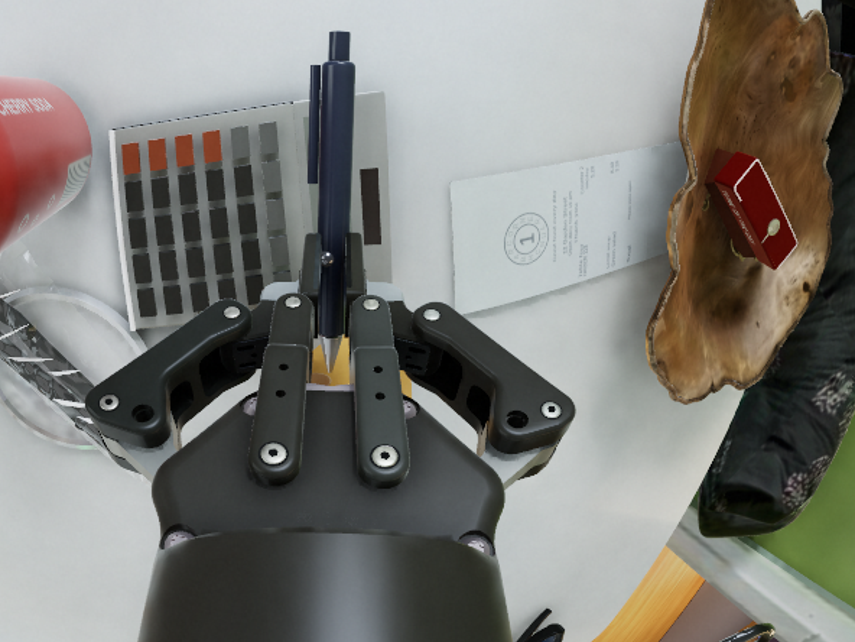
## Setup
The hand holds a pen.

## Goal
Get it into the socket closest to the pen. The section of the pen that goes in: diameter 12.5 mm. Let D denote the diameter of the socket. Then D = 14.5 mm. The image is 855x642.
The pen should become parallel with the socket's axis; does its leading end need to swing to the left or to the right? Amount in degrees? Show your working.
Leading end at [329, 372]
50 mm back along its center line: [332, 262]
If it were straight, that would be at [317, 262]
The difference has a component of 15.0 px to the right
At about 2.58 px/mm, that's 15.0 / 2.58 = 5.8 mm
Its tail end leans asin(5.8 / 50) = 7° that way, so its leading end points to the left
Answer: right, 7 deg
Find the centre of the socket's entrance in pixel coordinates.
[313, 382]
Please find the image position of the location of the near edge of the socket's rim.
[314, 390]
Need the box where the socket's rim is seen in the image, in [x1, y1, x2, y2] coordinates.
[296, 373, 330, 390]
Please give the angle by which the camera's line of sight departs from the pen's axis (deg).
59 deg
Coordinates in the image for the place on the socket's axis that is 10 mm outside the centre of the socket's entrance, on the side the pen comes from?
[310, 362]
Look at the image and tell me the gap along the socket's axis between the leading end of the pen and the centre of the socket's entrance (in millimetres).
5.9 mm
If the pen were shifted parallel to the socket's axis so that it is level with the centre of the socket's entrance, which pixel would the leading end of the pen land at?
[331, 383]
